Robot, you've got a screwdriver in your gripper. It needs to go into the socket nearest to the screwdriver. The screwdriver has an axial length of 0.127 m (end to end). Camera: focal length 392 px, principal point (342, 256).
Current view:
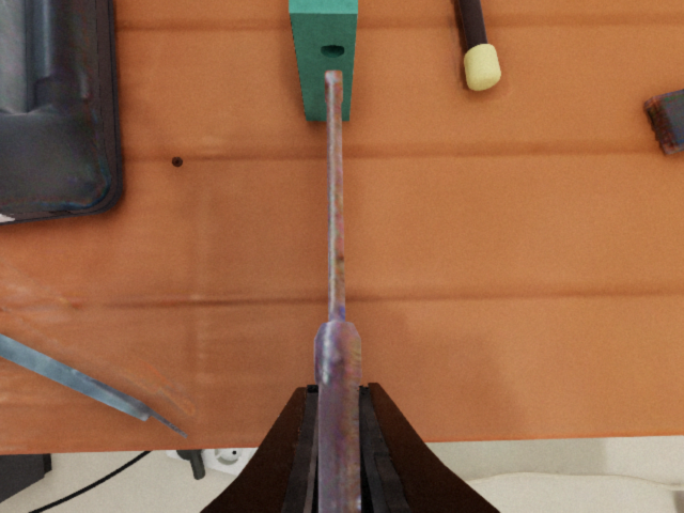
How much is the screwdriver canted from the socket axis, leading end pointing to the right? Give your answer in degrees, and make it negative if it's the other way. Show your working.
Leading end at (333, 72)
50 mm back along its center line: (335, 234)
If it were straight, that would be at (334, 239)
The difference has a component of 1.8 px to the right
At about 3.7 px/mm, that's 1.8 / 3.7 = 0.5 mm
Its tail end leans asin(0.5 / 50) = 1° that way, so its leading end points to the left
So: -1
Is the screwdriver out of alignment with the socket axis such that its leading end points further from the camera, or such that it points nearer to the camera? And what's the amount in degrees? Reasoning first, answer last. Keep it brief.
If it were straight, the screwdriver would be seen about 57° from end-on
It's seen about 51° from end-on
Its tail end leans 57 - 51 = 6° nearer to the camera, so its leading end points further from the camera
So: 6° further
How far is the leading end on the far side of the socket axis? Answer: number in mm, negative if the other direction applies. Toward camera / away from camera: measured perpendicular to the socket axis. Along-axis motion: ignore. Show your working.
Leading end at (333, 72), socket at (332, 51)
Gap along the axis ≈ 7.6 mm
Pushed straight in, it lands at (333, 48)
Its miss has a component of 3.4 px nearer to the camera
Scale that way ≈ 2.18 px/mm
Offset = 3.4 / 2.18 = 1.6 mm
So: -1.6
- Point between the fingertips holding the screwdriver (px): (338, 406)
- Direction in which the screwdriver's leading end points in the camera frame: [-0.02, -0.97, 0.24]
